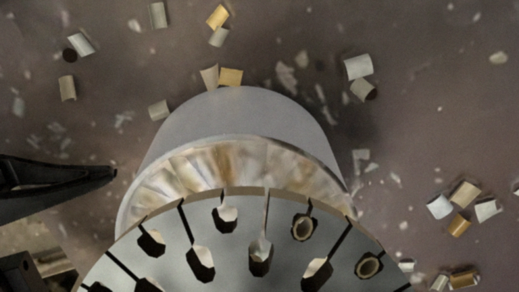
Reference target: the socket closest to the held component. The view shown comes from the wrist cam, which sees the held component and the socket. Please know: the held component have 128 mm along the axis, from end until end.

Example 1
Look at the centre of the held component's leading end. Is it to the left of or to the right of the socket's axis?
Right

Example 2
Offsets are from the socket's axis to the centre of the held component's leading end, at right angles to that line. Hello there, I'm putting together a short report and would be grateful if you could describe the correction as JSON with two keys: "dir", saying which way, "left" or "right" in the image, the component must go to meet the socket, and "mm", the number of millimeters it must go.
{"dir": "left", "mm": 7}

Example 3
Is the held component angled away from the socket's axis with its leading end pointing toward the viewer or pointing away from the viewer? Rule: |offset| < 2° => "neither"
Away

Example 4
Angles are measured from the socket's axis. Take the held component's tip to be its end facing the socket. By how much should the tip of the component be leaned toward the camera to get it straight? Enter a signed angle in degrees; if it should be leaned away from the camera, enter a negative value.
15°

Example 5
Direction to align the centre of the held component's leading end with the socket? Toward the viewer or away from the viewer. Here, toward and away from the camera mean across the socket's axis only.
Toward

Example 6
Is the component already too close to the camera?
No

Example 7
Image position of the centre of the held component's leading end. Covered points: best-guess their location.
[251, 265]

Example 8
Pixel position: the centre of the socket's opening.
[238, 245]

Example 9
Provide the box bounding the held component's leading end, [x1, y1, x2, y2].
[239, 254, 264, 277]

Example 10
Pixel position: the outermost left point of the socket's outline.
[215, 245]

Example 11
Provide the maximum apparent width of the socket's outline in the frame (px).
46 px

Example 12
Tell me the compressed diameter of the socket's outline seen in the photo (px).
38 px

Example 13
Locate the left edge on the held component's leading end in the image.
[239, 265]

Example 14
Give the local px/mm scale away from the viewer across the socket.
1.5

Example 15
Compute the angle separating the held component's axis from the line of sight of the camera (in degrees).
24°

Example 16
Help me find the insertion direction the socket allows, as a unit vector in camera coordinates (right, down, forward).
[-0.02, -0.40, 0.92]

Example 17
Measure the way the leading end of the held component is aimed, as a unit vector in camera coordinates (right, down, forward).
[0.00, -0.15, 0.99]

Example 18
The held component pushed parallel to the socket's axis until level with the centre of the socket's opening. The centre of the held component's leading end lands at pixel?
[251, 253]

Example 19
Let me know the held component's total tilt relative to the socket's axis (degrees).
15°
